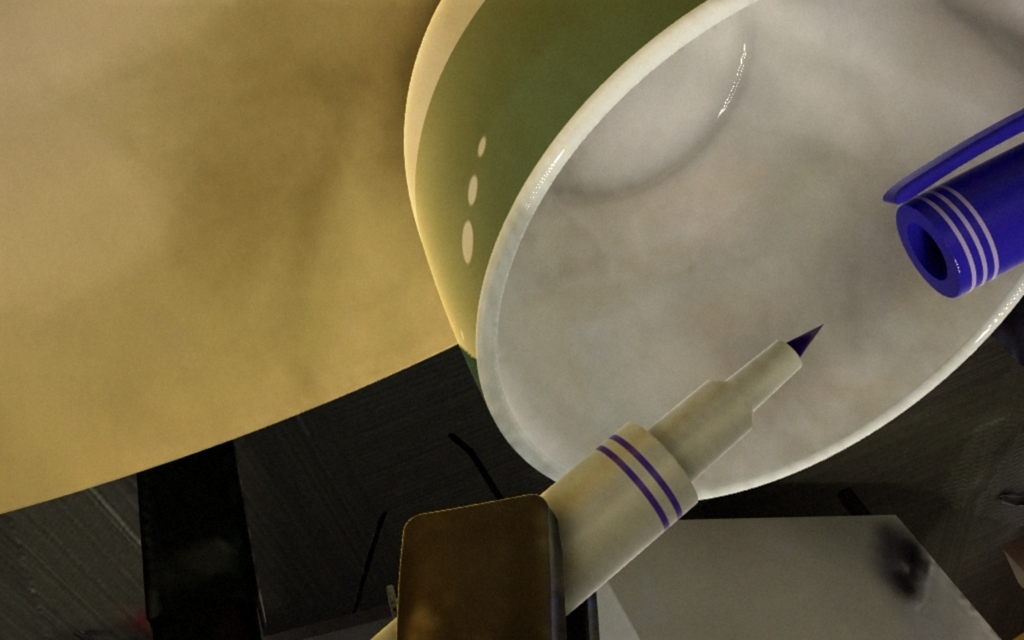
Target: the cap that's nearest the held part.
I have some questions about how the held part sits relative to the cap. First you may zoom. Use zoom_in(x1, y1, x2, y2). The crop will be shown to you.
zoom_in(594, 140, 1024, 570)
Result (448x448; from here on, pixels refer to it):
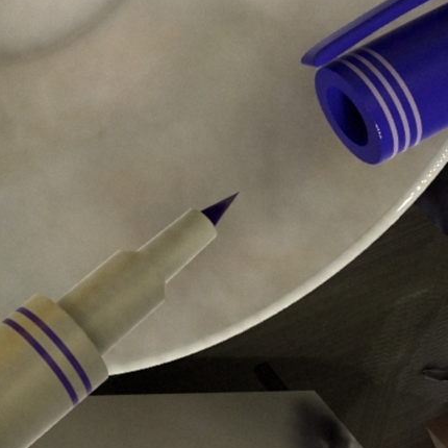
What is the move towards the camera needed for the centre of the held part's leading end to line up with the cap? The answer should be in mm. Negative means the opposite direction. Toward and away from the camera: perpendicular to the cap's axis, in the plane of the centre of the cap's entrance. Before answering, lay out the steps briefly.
Leading end at (239, 191), cap at (346, 116)
Gap along the axis ≈ 22.7 mm
Pushed straight in, it lands at (374, 121)
Its miss has a component of 20.8 px towards the camera
Scale that way ≈ 2.39 px/mm
Offset = 20.8 / 2.39 = 8.7 mm
So: -8.7
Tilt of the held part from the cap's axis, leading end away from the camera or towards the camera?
Away
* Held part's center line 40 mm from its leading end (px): (44, 357)
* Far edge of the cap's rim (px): (336, 122)
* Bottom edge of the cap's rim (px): (364, 146)
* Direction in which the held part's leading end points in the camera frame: [0.77, -0.60, 0.19]
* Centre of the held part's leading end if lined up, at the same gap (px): (220, 182)
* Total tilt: 17°
